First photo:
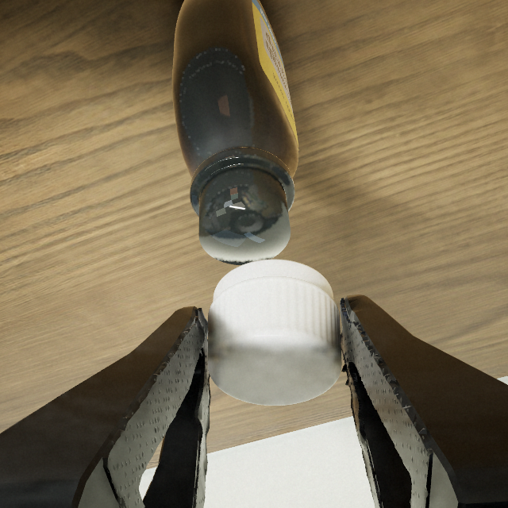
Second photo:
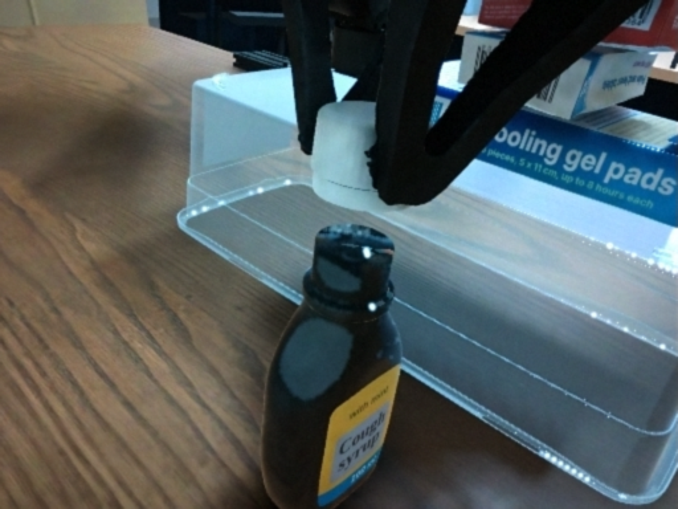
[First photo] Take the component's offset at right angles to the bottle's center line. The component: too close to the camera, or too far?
Too far
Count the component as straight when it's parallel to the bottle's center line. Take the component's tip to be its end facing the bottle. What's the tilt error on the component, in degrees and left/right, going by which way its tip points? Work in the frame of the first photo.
3.5° right
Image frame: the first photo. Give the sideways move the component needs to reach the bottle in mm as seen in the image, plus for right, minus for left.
-5.8 mm
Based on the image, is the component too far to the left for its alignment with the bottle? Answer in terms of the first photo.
No
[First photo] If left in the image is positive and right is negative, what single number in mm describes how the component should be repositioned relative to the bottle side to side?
+5.8 mm
